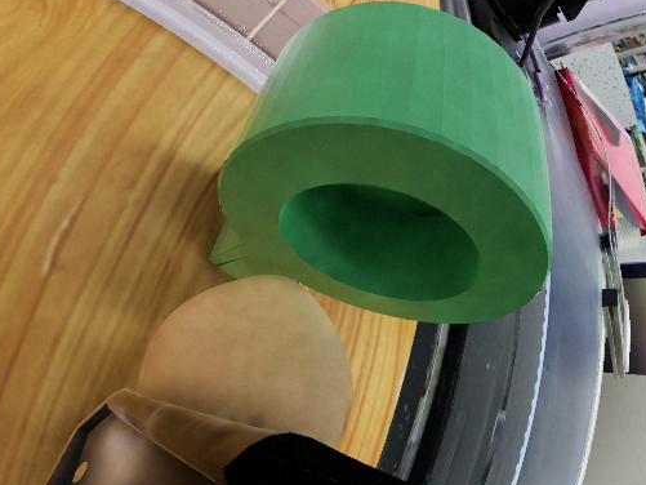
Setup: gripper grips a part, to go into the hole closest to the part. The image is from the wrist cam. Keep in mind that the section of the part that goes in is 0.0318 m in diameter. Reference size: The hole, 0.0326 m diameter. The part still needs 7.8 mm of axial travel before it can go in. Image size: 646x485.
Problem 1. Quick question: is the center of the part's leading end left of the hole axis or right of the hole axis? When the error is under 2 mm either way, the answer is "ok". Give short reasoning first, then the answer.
Leading end at [287, 280], hole at [377, 252]
Gap along the axis ≈ 7.8 mm
Pushed straight in, it lands at [301, 238]
Its miss has a component of 77.2 px left
Scale that way ≈ 6.24 px/mm
Offset = 77.2 / 6.24 = 12.4 mm
Final answer: Left
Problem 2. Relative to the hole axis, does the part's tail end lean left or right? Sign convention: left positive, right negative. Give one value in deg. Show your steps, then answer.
Leading end at [287, 280]
20 mm back along its center line: [241, 399]
If it were straight, that would be at [242, 400]
The difference has a component of 0.8 px left
At about 6.65 px/mm, that's 0.8 / 6.65 = 0.1 mm
Its tail end leans asin(0.1 / 20) = 0° that way
Final answer: 0
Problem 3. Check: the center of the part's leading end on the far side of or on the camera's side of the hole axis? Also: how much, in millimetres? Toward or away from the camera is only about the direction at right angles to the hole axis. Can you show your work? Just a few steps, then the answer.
Leading end at [287, 280], hole at [377, 252]
Gap along the axis ≈ 7.8 mm
Pushed straight in, it lands at [301, 238]
Its miss has a component of 10.3 px away from the camera
Scale that way ≈ 2.91 px/mm
Offset = 10.3 / 2.91 = 3.5 mm
Final answer: Far side, 3.5 mm
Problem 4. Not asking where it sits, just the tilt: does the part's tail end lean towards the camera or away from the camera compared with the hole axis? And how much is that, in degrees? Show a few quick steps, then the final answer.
Leading end at [287, 280]
20 mm back along its center line: [241, 399]
If it were straight, that would be at [242, 400]
The difference has a component of 0.3 px away from the camera
At about 0.75 px/mm, that's 0.3 / 0.75 = 0.4 mm
Its tail end leans asin(0.4 / 20) = 1° that way, so its leading end points towards the camera
Final answer: Away, 1°
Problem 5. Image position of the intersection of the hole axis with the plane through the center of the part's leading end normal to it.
[365, 297]
